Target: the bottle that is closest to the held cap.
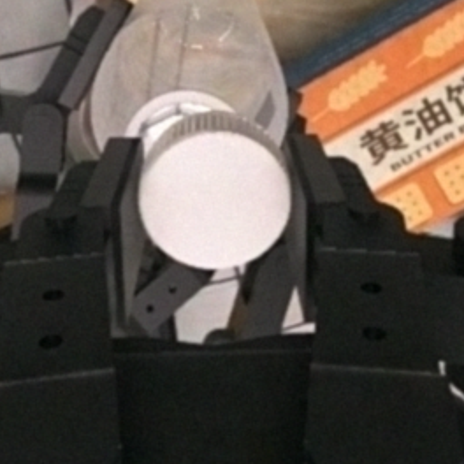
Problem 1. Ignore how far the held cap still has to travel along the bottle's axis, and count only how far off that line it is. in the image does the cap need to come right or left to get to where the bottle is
left
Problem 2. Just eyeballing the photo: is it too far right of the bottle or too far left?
It's too far right.
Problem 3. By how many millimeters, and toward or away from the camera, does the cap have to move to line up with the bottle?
3.6 mm away from the camera.
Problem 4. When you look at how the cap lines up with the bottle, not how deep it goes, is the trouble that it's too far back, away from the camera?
No
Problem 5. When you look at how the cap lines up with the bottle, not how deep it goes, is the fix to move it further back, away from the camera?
Yes
